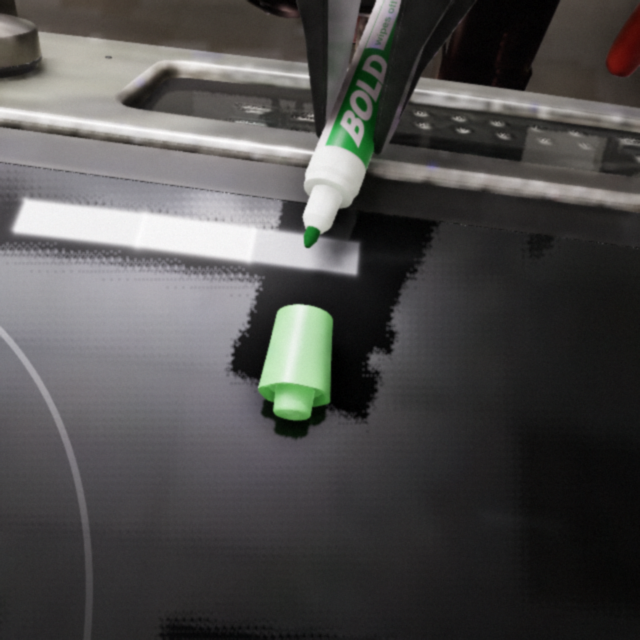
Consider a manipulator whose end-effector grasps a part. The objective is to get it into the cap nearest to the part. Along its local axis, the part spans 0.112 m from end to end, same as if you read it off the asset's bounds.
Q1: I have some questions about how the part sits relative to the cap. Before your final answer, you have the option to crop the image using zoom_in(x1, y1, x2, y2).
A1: zoom_in(180, 150, 440, 410)
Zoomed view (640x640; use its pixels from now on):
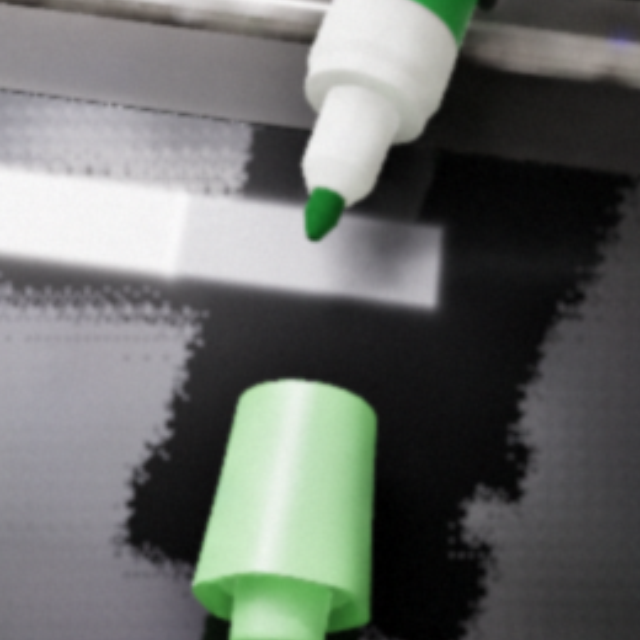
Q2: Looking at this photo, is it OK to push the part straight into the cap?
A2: No. Swing the part's back end 12 deg to the left and 9 deg further from the camera, pivoting on its leading end. Shift the part 2 mm to the right. Then slide it straight in.
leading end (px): (312,239)
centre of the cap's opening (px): (307,413)
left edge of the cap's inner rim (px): (244,404)
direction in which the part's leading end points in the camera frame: [-0.33, 0.90, -0.30]
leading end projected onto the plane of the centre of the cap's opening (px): (287,415)
